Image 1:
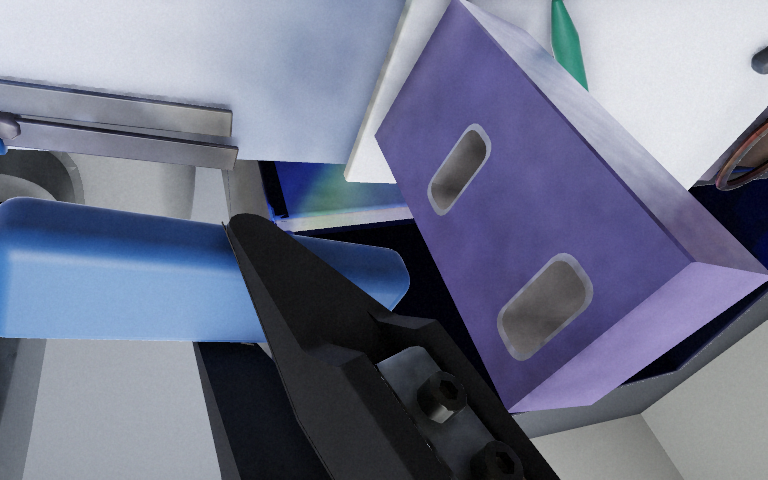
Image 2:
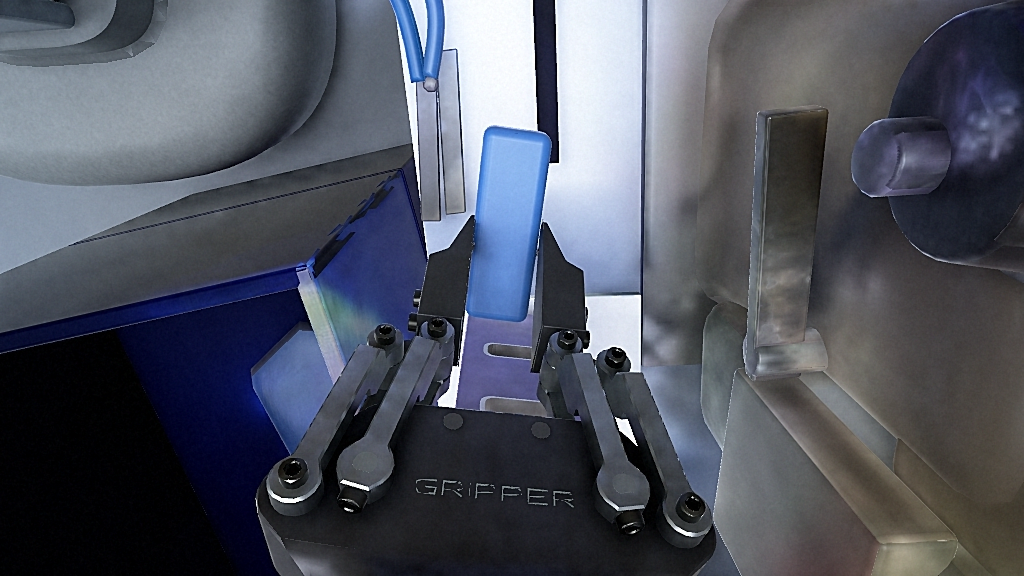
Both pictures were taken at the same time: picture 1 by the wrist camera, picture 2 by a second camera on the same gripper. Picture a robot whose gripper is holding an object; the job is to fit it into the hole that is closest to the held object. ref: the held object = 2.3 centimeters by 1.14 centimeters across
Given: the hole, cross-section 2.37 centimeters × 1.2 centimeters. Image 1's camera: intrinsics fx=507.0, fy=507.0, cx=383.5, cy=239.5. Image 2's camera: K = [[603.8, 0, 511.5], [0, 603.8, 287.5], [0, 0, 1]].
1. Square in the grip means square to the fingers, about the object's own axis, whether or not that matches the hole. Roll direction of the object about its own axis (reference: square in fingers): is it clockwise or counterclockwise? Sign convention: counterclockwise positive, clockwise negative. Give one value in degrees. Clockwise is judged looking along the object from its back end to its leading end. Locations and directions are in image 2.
+1
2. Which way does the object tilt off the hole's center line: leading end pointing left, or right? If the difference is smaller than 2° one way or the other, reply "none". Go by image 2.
none
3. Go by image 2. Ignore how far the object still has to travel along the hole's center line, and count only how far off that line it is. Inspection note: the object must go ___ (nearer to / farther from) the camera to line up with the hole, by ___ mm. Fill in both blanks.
Nearer to, 8.6 mm
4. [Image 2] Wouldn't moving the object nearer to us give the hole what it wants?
Yes
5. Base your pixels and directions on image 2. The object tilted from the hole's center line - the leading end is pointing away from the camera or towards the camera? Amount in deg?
towards, 1°
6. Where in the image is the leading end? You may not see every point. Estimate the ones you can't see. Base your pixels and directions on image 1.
(386, 298)
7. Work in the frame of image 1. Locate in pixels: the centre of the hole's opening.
(540, 308)
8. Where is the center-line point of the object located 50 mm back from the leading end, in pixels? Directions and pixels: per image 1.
(125, 277)
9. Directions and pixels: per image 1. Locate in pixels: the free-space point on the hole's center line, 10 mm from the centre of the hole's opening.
(509, 306)
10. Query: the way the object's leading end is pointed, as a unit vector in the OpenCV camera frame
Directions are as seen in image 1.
[0.83, 0.13, 0.54]
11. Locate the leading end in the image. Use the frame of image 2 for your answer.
(495, 317)
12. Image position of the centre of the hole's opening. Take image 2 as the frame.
(516, 408)
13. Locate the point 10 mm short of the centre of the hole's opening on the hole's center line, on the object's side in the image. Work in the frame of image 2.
(519, 384)
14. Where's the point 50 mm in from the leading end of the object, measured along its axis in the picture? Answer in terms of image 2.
(512, 182)
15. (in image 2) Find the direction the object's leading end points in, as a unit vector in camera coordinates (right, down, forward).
[-0.13, 0.94, 0.33]
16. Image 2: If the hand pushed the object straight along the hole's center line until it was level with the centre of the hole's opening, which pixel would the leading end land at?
(486, 392)
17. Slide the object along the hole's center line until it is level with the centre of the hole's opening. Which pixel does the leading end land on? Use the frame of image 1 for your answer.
(492, 305)
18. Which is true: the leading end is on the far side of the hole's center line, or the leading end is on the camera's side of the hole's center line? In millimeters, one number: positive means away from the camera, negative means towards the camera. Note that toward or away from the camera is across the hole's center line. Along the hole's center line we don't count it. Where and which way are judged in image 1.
+14.7
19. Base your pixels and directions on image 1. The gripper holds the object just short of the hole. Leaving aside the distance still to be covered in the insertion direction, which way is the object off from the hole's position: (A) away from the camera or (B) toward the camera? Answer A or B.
A
